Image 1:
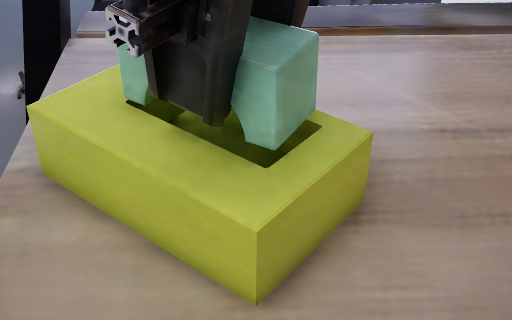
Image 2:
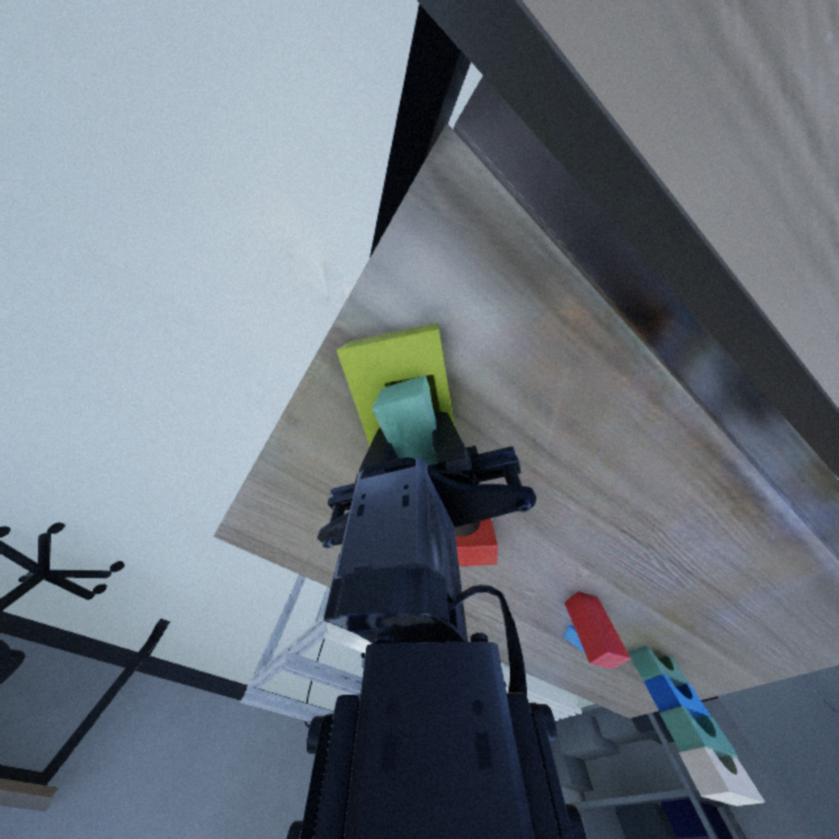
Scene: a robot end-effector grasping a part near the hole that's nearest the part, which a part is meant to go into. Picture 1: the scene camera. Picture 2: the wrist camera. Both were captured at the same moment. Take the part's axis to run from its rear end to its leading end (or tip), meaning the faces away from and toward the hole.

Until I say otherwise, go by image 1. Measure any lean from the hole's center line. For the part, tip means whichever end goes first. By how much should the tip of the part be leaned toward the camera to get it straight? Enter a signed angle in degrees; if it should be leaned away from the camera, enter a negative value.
1.5°

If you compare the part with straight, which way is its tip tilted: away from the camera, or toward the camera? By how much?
Away from the camera, 1.5 degrees

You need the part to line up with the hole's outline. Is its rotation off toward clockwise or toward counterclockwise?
It's off toward counterclockwise.

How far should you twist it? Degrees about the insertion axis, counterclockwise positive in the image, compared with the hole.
-7.6

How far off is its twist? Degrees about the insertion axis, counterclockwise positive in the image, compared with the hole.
+7.6

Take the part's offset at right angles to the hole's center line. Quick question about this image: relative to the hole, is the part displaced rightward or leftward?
It's displaced leftward.

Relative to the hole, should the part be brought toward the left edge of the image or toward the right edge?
It should be brought toward the right edge.

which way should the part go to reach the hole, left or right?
right

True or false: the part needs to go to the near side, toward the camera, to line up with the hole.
True

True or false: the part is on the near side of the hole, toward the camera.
False
